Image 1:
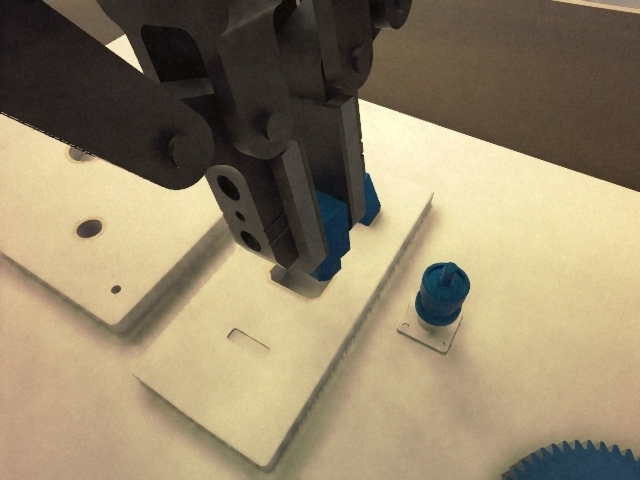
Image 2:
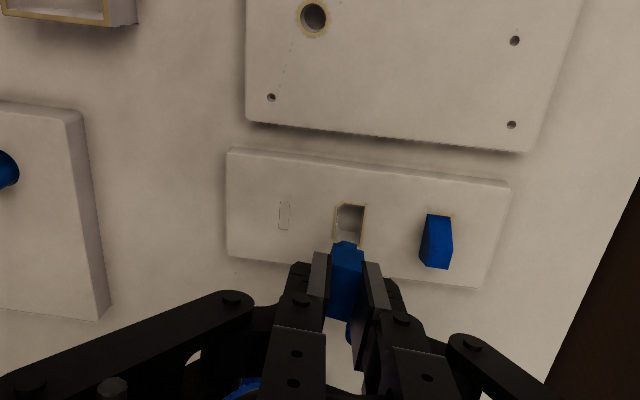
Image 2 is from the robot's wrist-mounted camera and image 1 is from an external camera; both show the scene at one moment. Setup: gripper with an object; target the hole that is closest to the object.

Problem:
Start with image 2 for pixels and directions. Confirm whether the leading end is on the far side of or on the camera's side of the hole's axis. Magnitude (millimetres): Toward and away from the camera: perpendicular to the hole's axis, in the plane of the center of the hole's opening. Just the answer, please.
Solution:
7.1 mm to the far side
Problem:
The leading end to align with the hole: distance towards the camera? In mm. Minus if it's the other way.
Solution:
7.1
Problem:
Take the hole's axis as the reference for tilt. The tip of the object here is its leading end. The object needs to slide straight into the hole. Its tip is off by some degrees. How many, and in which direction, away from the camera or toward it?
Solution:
6.6 degrees, away from the camera.
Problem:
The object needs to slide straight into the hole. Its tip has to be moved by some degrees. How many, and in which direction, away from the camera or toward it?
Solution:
6.6 degrees, toward the camera.
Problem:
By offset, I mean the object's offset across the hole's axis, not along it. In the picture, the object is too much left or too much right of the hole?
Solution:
Too much left
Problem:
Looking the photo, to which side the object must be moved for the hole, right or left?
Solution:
Right
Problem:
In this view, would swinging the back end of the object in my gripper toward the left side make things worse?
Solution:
No
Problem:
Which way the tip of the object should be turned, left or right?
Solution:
It should be turned to the right.
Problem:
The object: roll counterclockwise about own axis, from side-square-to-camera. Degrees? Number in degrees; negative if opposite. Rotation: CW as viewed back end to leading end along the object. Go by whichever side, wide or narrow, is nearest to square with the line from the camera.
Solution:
-16.4
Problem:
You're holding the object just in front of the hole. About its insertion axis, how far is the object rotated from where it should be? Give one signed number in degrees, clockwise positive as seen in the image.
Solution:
+10.9°
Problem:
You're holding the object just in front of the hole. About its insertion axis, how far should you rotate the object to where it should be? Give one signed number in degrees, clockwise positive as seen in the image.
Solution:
-10.9°
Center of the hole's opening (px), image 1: [299, 277]
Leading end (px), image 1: [312, 263]
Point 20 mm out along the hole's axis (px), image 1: [295, 242]
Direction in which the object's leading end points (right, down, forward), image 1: [0.10, 0.67, 0.73]
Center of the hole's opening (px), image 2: [348, 225]
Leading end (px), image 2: [341, 259]
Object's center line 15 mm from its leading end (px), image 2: [341, 278]
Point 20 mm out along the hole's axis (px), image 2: [346, 250]
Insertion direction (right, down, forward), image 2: [0.10, -0.44, 0.89]
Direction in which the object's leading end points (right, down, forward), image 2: [0.05, -0.34, 0.94]
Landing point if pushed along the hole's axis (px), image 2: [343, 239]
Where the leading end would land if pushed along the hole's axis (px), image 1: [314, 289]
